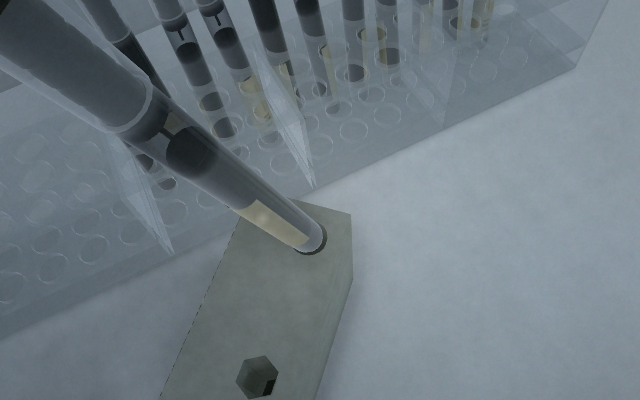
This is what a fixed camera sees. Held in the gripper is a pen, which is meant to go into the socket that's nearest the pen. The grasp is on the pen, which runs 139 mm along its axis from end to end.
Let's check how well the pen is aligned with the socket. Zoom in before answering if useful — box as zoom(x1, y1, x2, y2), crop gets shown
zoom(230, 140, 380, 290)
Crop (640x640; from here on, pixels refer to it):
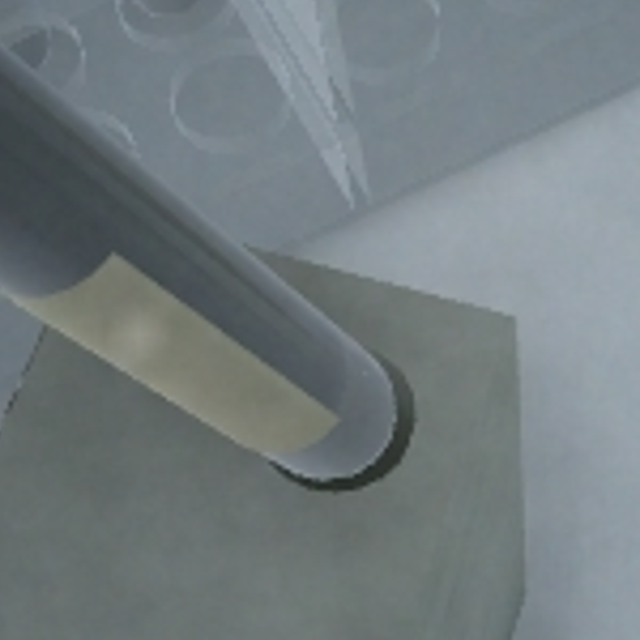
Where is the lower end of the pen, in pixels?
(341, 421)
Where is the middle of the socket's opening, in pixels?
(336, 415)
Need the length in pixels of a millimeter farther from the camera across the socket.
12.8
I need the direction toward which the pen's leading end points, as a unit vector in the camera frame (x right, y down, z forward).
[0.33, 0.32, 0.89]
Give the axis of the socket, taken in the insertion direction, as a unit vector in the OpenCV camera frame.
[0.07, 0.47, 0.88]
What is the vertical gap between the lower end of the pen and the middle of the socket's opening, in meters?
0.003
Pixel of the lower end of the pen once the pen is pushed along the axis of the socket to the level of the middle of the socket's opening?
(345, 438)
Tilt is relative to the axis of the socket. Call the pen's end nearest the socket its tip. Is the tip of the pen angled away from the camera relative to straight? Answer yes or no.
yes
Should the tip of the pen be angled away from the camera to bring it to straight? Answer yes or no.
no
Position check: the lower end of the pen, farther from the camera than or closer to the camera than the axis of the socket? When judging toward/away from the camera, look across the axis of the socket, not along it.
closer
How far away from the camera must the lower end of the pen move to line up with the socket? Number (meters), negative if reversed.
0.002
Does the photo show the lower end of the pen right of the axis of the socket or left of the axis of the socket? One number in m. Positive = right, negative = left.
0.000
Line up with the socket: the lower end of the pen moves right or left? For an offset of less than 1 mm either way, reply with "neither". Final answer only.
neither
